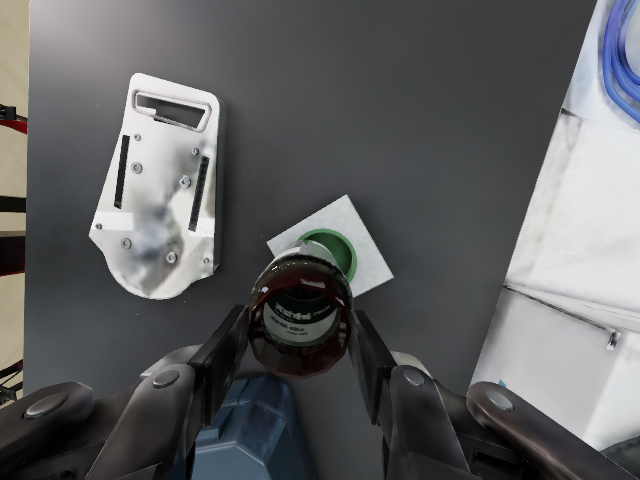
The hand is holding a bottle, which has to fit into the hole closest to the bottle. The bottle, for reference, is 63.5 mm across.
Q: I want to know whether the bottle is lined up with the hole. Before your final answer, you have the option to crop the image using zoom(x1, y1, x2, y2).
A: zoom(150, 160, 390, 400)
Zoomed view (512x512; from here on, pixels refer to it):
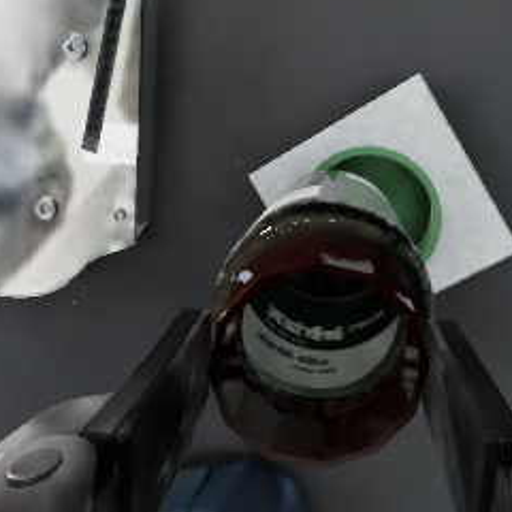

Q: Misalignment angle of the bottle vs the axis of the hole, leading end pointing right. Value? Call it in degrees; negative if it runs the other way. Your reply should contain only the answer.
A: -10

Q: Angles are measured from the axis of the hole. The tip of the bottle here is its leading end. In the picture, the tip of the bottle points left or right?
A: left

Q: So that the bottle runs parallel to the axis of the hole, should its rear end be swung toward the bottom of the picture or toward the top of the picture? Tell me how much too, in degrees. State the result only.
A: Up, 1°

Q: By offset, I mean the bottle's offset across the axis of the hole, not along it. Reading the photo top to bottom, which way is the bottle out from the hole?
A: Toward the bottom

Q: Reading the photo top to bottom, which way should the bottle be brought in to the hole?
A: Toward the top

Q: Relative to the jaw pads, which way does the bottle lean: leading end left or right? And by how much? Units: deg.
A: Right, 1°
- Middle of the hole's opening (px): (368, 218)
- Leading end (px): (332, 231)
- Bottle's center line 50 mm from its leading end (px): (329, 266)
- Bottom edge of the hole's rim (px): (368, 280)
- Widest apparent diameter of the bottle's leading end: 120 px
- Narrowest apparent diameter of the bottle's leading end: 116 px
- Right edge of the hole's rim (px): (433, 219)
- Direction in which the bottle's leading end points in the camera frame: [-0.05, -0.12, 0.99]

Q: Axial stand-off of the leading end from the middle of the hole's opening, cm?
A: Can't tell exactly when looking along the axis: probably 0.1 to 2.3 cm. A look from the side would help.
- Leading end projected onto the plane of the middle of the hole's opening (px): (334, 228)
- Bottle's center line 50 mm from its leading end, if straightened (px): (306, 263)
